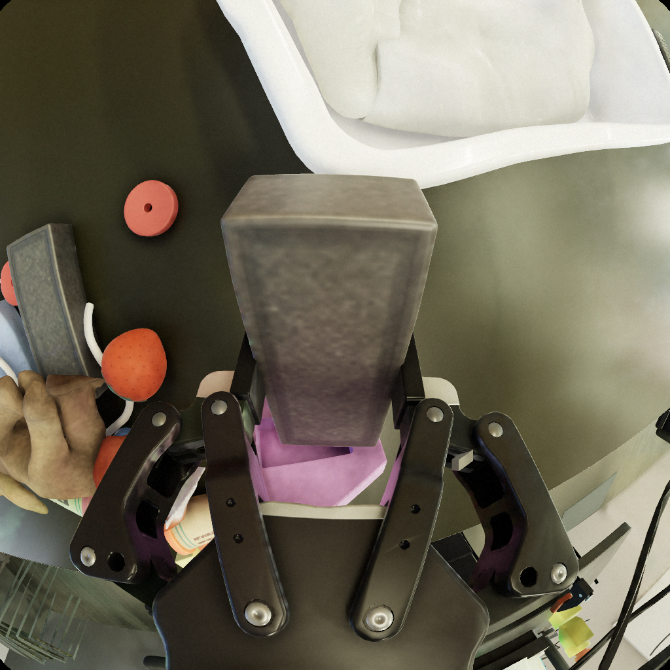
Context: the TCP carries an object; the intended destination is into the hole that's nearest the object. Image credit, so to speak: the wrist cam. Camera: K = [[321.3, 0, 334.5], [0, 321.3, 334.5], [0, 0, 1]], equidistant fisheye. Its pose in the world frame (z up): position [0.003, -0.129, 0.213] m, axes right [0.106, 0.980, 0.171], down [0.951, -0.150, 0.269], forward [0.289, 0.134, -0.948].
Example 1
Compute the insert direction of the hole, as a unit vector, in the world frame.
[0.88, -0.01, -0.48]
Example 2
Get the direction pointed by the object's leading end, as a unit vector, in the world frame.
[0.85, -0.02, -0.53]
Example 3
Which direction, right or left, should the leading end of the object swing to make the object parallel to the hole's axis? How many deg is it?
right, 0.4°
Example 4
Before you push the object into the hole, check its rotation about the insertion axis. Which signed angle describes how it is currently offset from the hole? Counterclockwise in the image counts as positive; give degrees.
-13.0°
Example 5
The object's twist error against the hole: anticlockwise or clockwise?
The twist error is clockwise.
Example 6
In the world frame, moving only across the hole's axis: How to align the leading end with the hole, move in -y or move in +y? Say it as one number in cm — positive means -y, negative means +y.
1.6
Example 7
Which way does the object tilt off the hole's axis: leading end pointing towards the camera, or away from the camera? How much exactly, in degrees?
away, 3.5°
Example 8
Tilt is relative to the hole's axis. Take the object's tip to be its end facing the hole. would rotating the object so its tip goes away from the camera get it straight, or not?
no
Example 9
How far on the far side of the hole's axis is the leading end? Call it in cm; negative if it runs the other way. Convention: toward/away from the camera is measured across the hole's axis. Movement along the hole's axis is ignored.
0.1
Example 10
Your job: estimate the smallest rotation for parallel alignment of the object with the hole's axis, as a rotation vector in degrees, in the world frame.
[0, -3, 0]
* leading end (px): (329, 422)
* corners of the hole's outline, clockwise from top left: (254, 419), (341, 406), (354, 452), (258, 468)
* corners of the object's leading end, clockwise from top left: (286, 398), (374, 400), (376, 448), (280, 445)
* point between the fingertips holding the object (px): (330, 327)
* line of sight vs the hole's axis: 27.6°
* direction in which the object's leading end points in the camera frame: [-0.02, 0.67, 0.74]
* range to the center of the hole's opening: 18.4 cm
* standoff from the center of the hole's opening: 1.2 cm
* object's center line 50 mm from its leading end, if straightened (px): (327, 362)
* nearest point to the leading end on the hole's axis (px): (300, 426)
